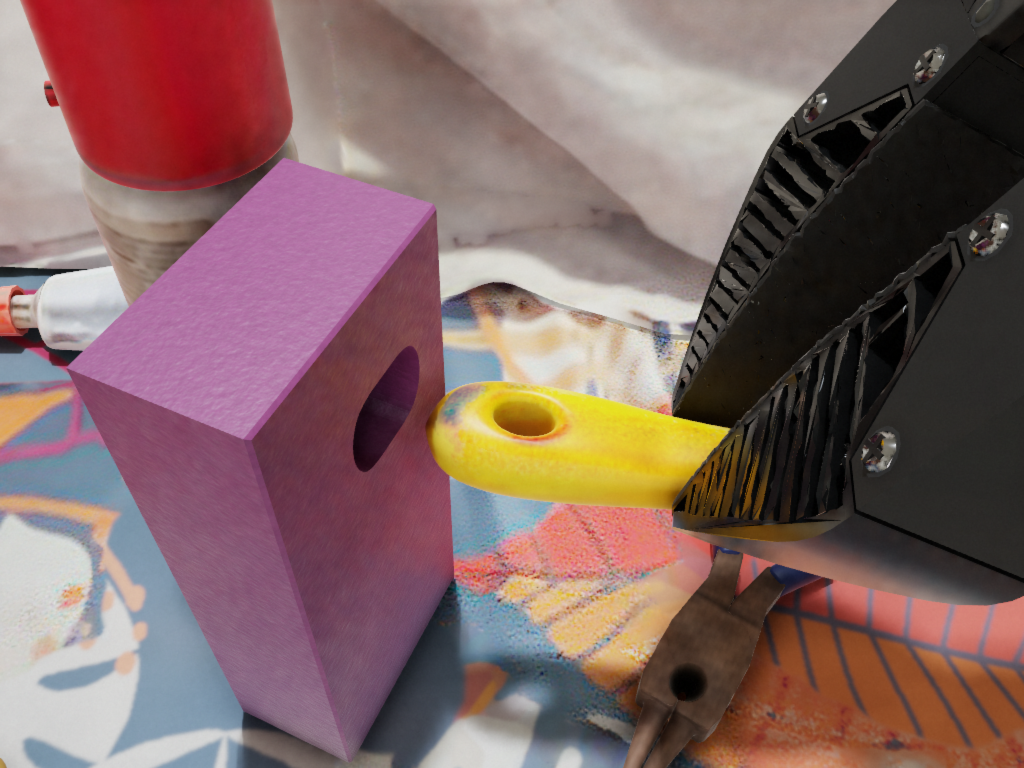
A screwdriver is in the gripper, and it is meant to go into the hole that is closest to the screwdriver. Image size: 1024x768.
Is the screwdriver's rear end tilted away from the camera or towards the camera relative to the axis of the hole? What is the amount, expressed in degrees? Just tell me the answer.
Away, 14°
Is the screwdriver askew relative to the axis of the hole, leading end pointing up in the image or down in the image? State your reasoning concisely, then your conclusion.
Leading end at (425,425)
30 mm back along its center line: (601,452)
If it were straight, that would be at (592,488)
The difference has a component of 37.5 px up in the image
At about 6.1 px/mm, that's 37.5 / 6.1 = 6.1 mm
Its rear end leans asin(6.1 / 30) = 12° that way, so its leading end points down in the image
So: Down
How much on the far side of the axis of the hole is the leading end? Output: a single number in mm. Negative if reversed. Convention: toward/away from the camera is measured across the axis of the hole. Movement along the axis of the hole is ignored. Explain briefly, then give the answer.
Leading end at (425,425), hole at (388,408)
Gap along the axis ≈ 2.0 mm
Pushed straight in, it lands at (414,421)
Its miss has a component of 29.5 px away from the camera
Scale that way ≈ 2.15 px/mm
Offset = 29.5 / 2.15 = 13.7 mm
So: 13.7
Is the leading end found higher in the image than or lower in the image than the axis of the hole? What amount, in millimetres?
Lower, 0.4 mm
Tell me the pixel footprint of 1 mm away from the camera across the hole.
2.4
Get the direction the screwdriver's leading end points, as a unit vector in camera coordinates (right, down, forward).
[-0.99, -0.15, -0.01]
